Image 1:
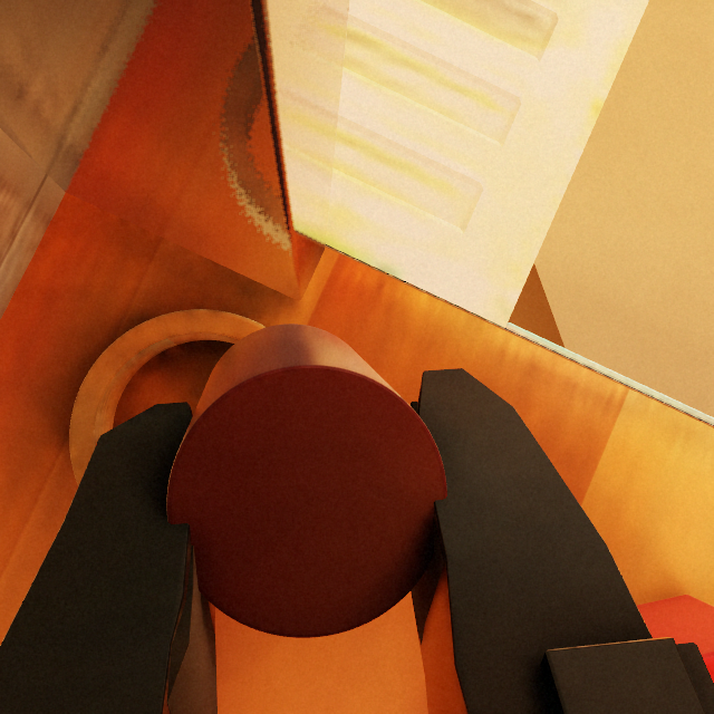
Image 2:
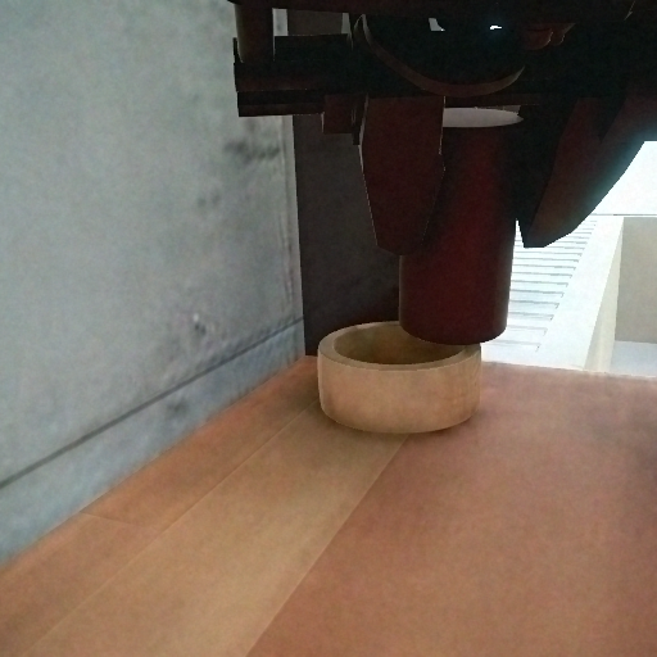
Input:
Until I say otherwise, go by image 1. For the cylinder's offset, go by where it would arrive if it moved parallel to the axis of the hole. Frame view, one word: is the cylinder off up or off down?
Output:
up
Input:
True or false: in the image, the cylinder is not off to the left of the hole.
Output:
True
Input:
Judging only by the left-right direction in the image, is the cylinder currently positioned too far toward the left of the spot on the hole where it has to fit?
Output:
No
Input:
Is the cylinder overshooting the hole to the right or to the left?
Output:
right
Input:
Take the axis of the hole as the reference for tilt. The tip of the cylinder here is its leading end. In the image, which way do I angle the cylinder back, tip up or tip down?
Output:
Tip down
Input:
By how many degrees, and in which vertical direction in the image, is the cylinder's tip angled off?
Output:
9° up
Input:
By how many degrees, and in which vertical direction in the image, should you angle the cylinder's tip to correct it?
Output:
9° down
